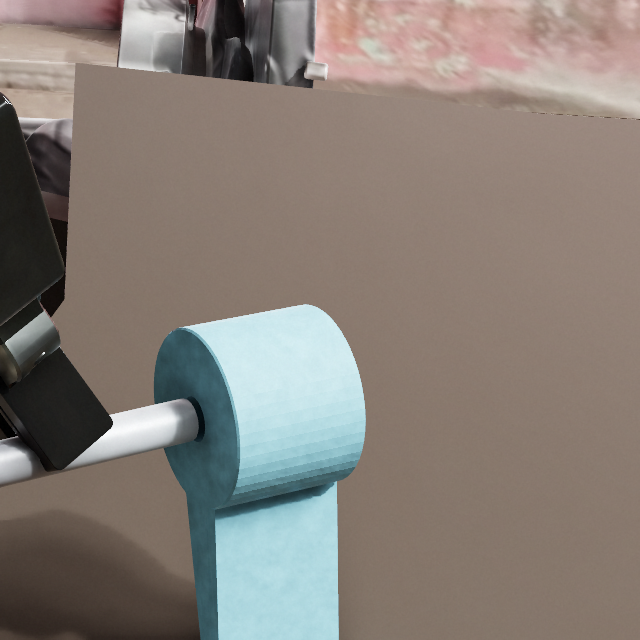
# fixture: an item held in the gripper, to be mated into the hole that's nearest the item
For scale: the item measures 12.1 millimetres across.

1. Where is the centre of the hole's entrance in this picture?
(194, 419)
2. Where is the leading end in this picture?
(187, 419)
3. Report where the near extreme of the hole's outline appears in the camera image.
(204, 417)
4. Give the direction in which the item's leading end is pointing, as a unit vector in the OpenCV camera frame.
[0.82, -0.18, 0.54]
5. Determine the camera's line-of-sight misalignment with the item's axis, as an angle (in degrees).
61
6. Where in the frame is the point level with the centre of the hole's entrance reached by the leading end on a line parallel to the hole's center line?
(194, 418)
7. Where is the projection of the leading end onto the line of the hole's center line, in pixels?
(187, 420)
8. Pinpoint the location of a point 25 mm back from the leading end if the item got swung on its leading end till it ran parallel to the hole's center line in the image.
(105, 436)
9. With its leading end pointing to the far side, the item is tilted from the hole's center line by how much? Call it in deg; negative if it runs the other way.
+4
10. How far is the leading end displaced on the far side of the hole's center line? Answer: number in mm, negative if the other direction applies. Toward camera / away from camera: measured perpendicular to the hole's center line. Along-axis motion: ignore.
-0.4
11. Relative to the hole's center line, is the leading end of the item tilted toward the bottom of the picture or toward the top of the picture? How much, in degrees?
1° up
